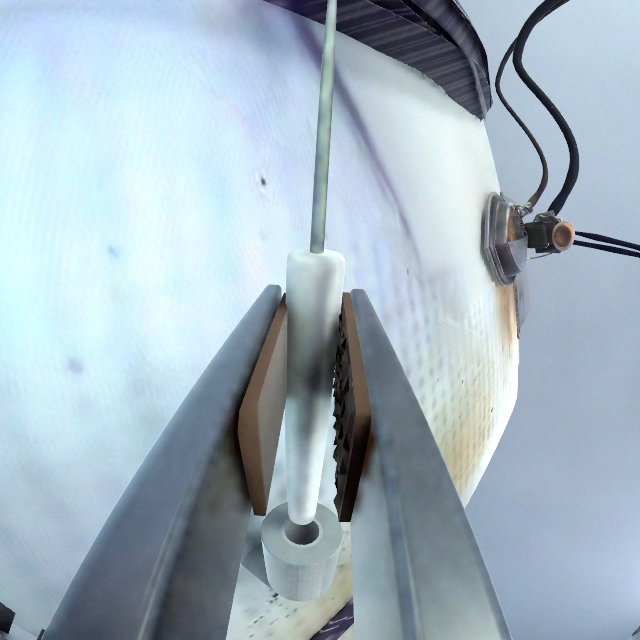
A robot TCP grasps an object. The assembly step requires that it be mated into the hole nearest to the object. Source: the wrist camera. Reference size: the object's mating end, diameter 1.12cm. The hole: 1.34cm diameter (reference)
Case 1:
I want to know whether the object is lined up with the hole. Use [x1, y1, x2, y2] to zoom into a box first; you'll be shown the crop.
[230, 450, 370, 590]
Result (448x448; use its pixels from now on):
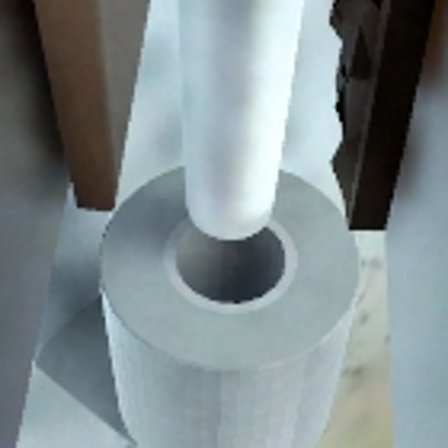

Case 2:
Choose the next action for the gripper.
Shift the object 2.4 mm towards the camera. Then guide it straight in.
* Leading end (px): [229, 210]
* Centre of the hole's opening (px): [230, 257]
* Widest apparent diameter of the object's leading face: 84 px
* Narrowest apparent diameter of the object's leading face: 67 px
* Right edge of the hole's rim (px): [286, 259]
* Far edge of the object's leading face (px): [230, 177]
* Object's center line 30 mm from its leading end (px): [237, 51]
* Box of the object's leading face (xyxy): [187, 177, 271, 244]
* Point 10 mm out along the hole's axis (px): [232, 215]
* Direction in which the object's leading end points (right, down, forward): [-0.06, 0.91, 0.40]
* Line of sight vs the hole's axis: 31.2°
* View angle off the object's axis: 32.5°
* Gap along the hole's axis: 7.4 mm
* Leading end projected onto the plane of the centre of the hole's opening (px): [228, 242]
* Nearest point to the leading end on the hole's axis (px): [231, 226]
